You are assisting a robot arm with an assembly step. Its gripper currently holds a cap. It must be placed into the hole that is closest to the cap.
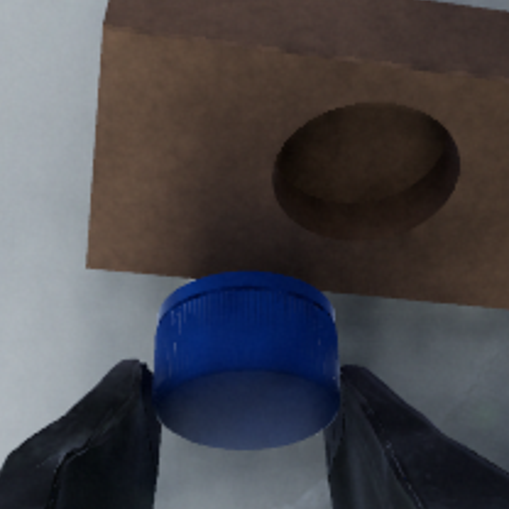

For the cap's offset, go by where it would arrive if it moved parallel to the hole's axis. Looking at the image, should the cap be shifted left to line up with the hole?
No
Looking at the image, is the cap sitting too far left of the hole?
Yes
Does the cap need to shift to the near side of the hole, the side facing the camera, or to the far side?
near
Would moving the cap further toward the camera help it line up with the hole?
Yes
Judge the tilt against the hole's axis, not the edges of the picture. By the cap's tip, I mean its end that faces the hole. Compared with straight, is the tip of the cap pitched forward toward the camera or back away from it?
The tip is pitched forward toward the camera.
